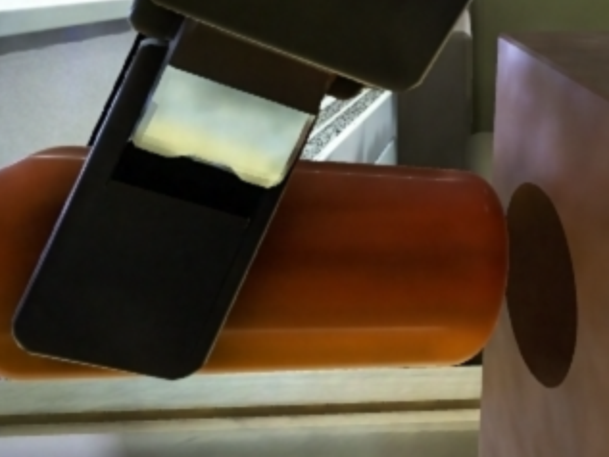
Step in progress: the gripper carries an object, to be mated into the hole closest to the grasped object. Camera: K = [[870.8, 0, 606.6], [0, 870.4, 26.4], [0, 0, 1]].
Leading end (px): (483, 264)
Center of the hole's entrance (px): (536, 282)
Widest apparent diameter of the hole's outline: 207 px
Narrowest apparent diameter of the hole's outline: 71 px
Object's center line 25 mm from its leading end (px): (327, 260)
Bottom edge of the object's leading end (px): (480, 353)
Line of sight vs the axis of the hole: 69°
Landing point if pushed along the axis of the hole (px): (524, 258)

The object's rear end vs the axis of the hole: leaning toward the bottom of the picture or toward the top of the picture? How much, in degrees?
9° up

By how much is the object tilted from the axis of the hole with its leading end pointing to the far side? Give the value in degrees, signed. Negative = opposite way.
3

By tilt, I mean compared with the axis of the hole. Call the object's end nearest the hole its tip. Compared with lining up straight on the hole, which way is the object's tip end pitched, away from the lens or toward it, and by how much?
Away from the lens, 3°

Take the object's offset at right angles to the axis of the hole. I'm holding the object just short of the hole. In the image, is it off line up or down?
up

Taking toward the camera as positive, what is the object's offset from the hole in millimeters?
-4.0 mm
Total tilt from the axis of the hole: 9°
